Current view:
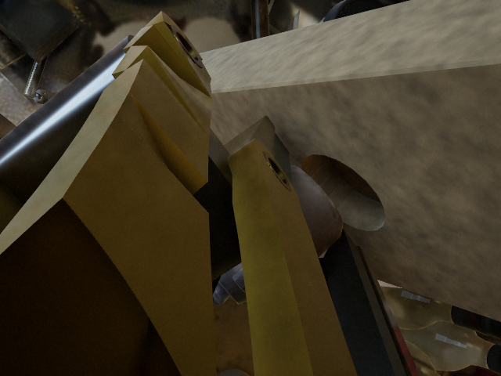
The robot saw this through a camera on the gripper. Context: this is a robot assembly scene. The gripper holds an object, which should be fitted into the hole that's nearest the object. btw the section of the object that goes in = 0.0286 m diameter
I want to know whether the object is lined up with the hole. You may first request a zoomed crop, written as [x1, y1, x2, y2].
[250, 60, 460, 270]
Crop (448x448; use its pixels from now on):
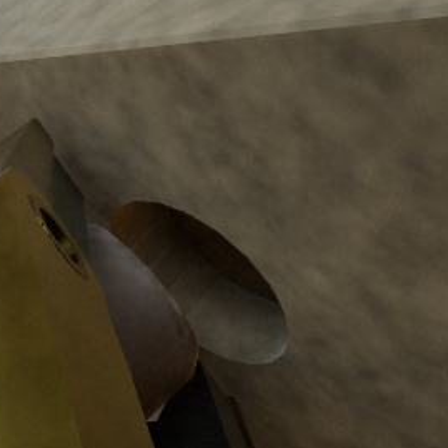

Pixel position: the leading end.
(127, 287)

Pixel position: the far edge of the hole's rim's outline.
(161, 318)

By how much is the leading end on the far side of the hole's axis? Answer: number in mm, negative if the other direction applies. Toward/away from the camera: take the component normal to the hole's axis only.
-0.6

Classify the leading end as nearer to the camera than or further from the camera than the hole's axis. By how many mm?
nearer, 0.6 mm

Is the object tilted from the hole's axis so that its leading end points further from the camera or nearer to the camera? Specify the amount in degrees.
nearer, 9.6°

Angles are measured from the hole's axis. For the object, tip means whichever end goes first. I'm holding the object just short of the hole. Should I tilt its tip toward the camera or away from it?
Away from the camera.

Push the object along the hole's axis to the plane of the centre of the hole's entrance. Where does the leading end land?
(160, 252)

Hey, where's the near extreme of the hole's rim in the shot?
(234, 245)

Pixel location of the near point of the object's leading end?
(145, 261)

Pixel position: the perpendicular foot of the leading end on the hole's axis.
(162, 321)

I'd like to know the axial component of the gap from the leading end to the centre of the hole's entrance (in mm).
7.2 mm

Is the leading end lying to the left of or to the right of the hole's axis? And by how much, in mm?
left, 6.4 mm

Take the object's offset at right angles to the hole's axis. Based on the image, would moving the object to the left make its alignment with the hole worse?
Yes

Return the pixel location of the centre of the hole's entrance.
(194, 285)

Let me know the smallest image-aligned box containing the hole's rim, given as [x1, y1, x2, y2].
[109, 200, 288, 363]
